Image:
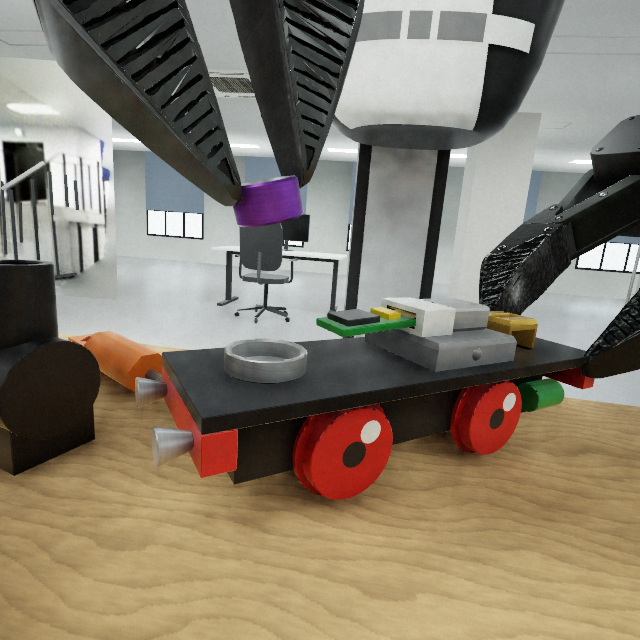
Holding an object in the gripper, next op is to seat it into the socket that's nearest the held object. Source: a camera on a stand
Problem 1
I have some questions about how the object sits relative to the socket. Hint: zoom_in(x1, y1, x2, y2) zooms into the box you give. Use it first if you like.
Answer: zoom_in(100, 80, 410, 390)
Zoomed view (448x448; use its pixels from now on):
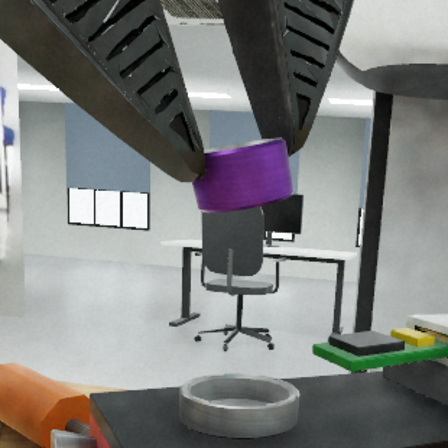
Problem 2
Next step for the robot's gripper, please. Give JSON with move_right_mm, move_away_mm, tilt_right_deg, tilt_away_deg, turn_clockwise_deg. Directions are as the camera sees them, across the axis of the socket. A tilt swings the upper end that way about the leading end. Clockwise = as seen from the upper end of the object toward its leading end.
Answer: {"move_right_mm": 0.4, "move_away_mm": -1.9, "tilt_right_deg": 14, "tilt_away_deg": 9, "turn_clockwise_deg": 0}
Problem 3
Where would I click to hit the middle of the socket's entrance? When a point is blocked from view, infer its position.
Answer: (240, 388)
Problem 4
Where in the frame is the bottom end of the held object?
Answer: (246, 202)
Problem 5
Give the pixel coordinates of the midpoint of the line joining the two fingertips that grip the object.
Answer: (242, 165)
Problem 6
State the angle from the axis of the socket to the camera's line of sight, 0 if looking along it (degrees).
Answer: 73°
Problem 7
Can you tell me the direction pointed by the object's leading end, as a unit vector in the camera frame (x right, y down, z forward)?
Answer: [0.16, 0.91, 0.38]
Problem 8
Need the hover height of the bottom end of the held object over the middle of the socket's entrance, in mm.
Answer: 35 mm
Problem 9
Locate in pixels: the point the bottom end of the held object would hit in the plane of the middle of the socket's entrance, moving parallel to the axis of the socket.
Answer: (238, 386)
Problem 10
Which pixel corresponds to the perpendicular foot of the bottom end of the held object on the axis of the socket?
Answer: (249, 202)
